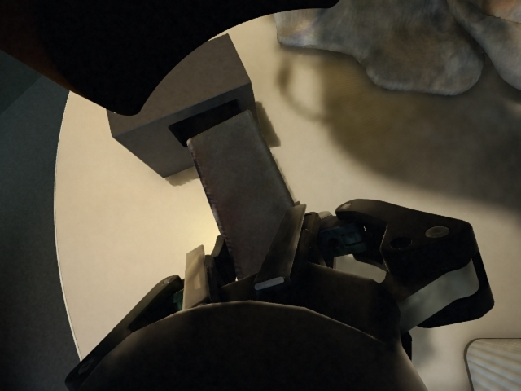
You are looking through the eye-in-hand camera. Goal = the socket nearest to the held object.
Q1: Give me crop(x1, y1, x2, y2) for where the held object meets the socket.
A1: crop(100, 10, 320, 230)
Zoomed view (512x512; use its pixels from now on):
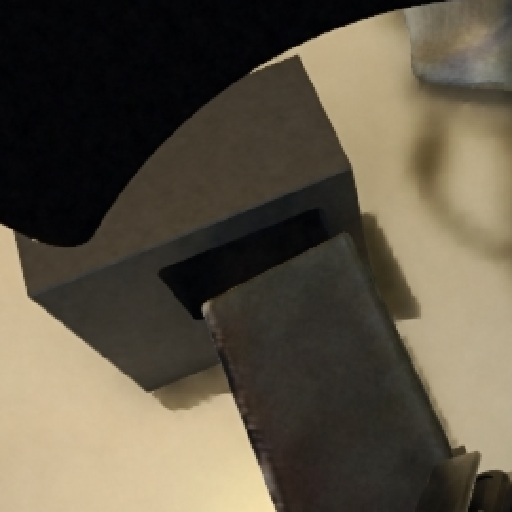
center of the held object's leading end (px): (286, 283)
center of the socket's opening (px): (255, 267)
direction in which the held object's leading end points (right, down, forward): [-0.38, -0.89, 0.25]
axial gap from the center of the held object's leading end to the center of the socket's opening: 10.4 mm
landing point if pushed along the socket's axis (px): (276, 258)
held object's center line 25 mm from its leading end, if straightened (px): (312, 349)

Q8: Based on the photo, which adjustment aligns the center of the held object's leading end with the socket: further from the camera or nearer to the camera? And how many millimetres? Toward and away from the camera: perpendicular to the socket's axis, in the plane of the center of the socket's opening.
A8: 0.7 mm further

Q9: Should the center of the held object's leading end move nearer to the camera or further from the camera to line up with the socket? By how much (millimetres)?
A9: 0.7 mm further

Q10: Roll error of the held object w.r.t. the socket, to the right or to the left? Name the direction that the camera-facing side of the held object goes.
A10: left

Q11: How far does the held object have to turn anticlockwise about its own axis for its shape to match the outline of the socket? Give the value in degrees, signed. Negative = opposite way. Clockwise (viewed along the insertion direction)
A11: -9

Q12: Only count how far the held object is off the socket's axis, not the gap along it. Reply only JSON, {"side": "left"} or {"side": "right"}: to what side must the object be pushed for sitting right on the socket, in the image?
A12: {"side": "left"}

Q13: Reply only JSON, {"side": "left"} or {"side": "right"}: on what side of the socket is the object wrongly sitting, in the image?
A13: {"side": "right"}

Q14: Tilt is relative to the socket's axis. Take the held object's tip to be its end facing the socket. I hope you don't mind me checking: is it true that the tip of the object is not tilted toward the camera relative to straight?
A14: No

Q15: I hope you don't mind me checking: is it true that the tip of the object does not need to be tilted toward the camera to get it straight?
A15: Yes

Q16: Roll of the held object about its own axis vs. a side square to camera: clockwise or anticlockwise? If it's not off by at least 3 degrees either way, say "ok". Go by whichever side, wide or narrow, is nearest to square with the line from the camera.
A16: anticlockwise
